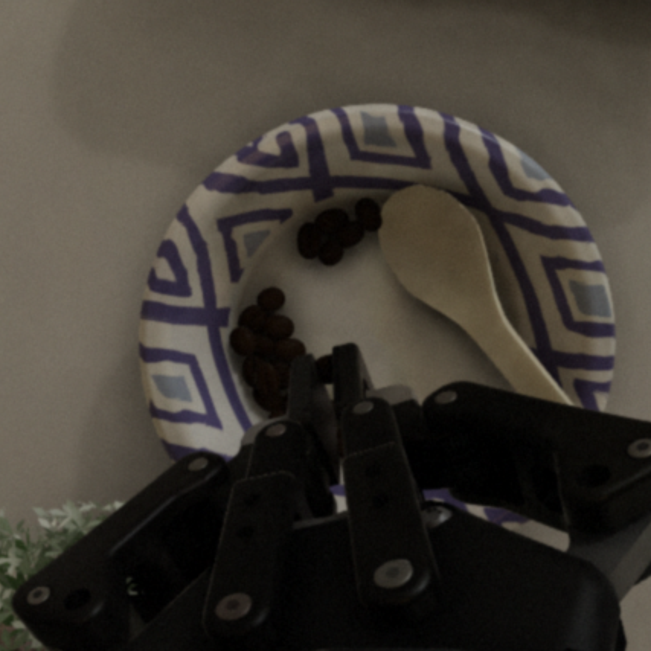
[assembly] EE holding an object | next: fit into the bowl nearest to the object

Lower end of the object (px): (330, 366)
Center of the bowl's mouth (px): (386, 347)
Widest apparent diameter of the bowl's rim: 427 px
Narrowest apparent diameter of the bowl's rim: 416 px
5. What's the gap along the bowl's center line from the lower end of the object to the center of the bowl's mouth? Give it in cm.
Can't tell exactly when looking along the axis: probably 0.00 to 1.20 cm. A look from the side would settle it.
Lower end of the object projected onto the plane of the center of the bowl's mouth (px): (329, 363)
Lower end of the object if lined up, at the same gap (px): (389, 349)
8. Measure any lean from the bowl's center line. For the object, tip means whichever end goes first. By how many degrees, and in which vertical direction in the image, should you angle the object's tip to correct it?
16° down
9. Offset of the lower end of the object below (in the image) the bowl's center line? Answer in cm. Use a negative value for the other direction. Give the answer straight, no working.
0.49
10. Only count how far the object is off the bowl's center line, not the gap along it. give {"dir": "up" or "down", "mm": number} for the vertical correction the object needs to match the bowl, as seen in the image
{"dir": "up", "mm": 4.9}
